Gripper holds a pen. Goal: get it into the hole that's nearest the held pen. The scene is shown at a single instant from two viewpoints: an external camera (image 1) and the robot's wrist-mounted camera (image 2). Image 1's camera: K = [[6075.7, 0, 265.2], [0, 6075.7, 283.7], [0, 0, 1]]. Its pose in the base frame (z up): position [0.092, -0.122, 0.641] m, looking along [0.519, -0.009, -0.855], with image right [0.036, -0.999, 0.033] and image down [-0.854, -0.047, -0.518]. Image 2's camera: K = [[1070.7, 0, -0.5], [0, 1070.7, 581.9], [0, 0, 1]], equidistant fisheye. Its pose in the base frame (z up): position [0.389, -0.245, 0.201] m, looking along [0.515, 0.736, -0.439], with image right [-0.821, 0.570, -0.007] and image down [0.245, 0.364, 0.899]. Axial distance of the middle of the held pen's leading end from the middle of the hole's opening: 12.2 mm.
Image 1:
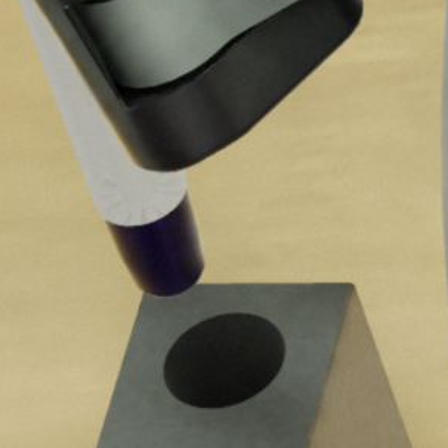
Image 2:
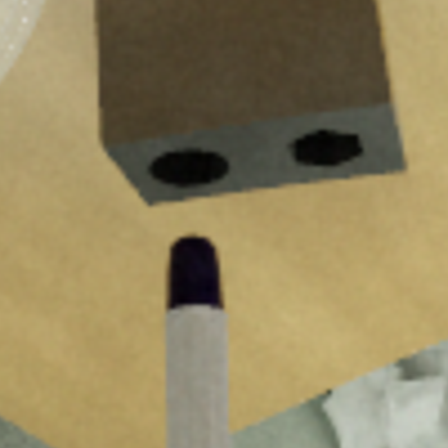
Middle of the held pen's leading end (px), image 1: [173, 280]
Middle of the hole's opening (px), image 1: [224, 360]
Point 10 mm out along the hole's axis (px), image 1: [201, 300]
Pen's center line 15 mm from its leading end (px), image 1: [139, 186]
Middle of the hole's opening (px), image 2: [189, 168]
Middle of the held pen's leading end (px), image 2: [192, 238]
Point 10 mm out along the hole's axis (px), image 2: [192, 219]
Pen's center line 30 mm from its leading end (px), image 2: [197, 405]
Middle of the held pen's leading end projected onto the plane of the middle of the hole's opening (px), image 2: [188, 176]
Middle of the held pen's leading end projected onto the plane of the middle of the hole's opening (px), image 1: [201, 354]
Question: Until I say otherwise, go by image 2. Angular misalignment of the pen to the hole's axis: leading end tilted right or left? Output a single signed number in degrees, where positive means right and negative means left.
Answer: 1
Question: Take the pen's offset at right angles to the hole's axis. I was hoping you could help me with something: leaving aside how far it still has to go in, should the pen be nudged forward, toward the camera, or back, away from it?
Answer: forward
